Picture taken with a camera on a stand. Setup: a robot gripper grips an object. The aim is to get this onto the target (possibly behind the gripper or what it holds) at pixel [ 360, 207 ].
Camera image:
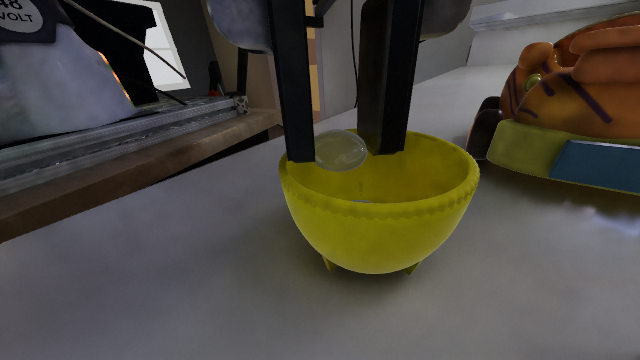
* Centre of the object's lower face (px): [337, 156]
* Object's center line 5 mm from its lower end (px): [337, 142]
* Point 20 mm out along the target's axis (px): [361, 162]

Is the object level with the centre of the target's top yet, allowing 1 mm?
No
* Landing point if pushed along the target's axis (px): [338, 213]

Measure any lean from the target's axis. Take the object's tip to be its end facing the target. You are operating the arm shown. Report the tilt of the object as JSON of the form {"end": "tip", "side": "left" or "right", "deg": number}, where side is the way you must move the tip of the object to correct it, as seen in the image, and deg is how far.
{"end": "tip", "side": "right", "deg": 4}

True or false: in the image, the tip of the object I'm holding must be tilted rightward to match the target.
True

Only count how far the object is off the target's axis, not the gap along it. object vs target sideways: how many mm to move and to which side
8.4 mm, right

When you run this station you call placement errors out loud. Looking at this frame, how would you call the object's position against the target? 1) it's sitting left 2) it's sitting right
1

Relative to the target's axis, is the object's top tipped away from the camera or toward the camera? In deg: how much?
Toward, 10 degrees

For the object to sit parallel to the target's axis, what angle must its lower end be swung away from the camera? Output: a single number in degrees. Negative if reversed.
-10

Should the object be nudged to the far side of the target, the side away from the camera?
Yes
